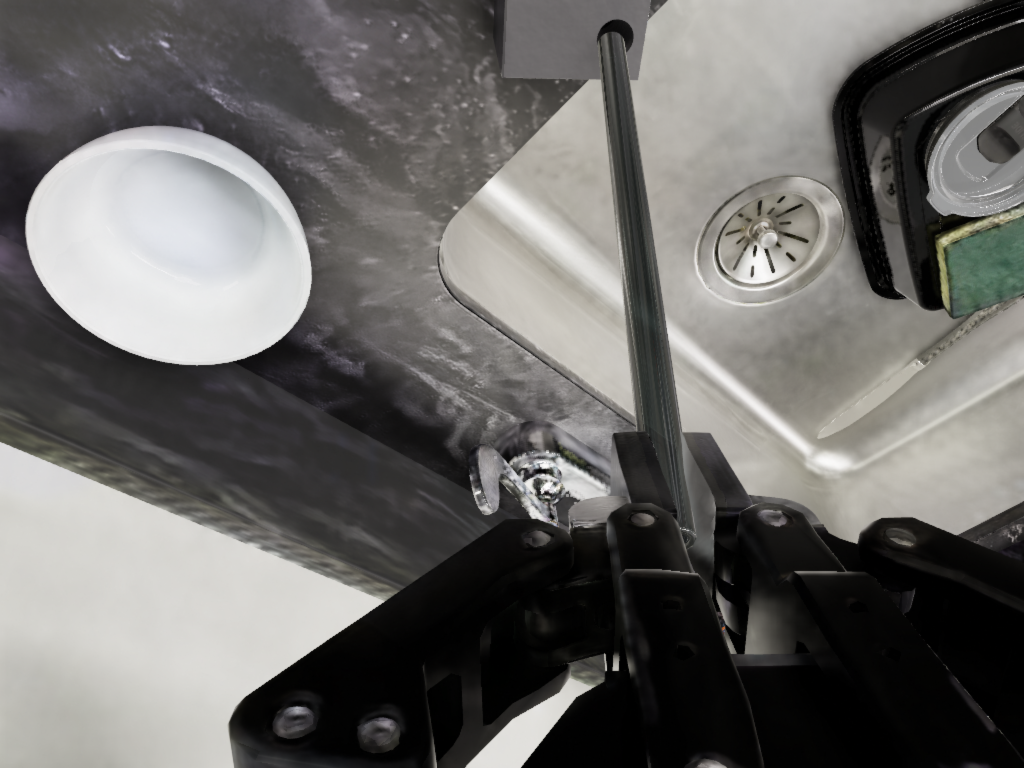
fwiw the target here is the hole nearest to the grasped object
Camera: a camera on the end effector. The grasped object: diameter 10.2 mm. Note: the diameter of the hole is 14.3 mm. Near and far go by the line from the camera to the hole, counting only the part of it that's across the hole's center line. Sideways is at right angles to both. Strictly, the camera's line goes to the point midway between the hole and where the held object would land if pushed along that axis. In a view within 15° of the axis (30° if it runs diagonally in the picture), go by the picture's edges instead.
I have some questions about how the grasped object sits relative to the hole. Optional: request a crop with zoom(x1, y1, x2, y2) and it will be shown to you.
zoom(540, 0, 650, 110)
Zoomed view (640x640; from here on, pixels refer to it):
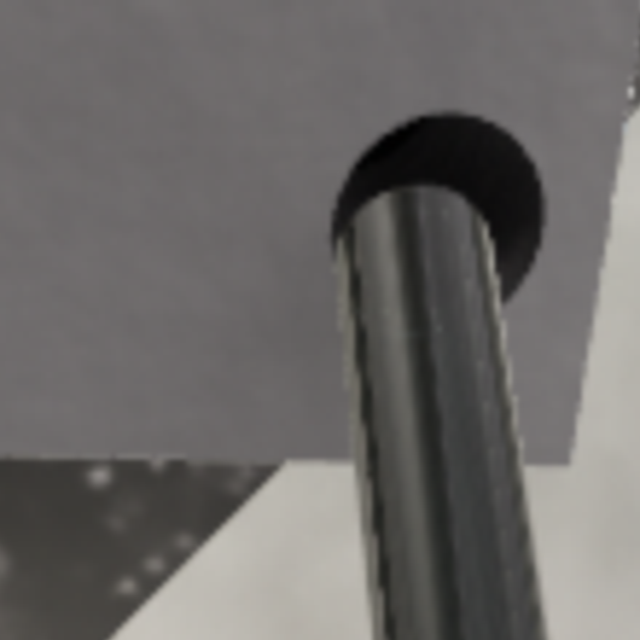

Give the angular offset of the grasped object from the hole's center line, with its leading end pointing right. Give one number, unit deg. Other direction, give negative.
10

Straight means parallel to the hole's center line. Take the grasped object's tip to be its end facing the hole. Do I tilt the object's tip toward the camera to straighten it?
No.

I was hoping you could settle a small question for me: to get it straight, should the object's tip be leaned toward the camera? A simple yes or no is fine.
No

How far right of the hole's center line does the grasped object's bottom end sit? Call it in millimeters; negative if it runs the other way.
-2

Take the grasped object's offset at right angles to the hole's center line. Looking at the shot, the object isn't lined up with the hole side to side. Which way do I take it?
Right
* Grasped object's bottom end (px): x=413, y=261
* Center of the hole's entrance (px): x=437, y=227
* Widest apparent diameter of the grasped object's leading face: 161 px
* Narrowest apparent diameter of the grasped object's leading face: 147 px
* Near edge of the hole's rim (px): x=386, y=133
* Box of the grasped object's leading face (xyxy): [335, 184, 491, 337]
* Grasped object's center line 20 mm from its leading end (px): x=432, y=415
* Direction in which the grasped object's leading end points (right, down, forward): [0.02, -0.76, 0.65]
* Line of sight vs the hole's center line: 22°
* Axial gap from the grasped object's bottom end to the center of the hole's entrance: 6 mm
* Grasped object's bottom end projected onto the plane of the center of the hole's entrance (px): x=396, y=230
